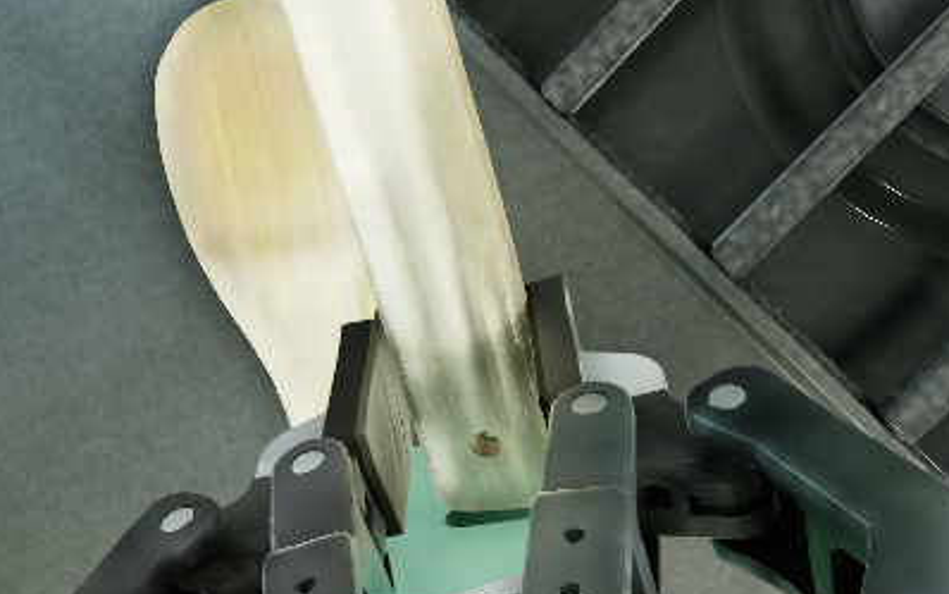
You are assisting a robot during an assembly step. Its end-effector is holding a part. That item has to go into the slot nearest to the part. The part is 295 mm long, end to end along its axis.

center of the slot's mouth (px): (509, 510)
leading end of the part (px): (505, 499)
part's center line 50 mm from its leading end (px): (445, 307)
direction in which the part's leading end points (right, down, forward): [0.24, 0.76, 0.61]
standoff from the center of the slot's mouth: 1.8 mm
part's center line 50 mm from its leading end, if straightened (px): (431, 278)
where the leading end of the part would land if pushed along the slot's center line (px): (507, 506)
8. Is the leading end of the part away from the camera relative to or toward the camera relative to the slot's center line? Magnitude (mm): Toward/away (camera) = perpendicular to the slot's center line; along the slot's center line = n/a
away, 1.5 mm
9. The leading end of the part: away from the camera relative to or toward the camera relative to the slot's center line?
away
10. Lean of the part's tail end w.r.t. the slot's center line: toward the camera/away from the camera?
toward
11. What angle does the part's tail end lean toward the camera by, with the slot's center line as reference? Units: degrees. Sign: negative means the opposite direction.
14
